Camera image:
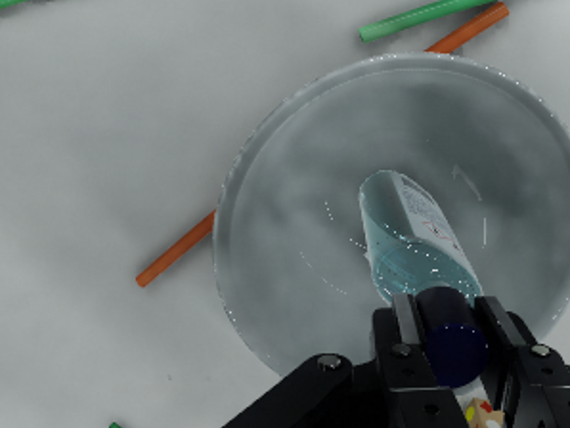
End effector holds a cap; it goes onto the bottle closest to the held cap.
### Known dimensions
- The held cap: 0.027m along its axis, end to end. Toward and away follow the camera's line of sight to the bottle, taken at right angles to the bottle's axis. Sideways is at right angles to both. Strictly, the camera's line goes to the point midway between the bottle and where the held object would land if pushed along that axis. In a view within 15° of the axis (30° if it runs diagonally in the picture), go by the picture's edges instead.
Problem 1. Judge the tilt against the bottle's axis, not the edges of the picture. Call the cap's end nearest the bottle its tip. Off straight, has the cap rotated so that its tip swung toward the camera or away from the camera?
Away from the camera
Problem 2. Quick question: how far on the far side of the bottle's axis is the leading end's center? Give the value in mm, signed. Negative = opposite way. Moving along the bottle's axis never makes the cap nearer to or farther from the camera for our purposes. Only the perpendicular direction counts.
0
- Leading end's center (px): (438, 316)
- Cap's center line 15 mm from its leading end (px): (445, 339)
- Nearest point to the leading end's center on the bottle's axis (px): (439, 315)
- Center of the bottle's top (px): (433, 298)
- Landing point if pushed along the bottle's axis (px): (432, 299)
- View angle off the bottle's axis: 35°
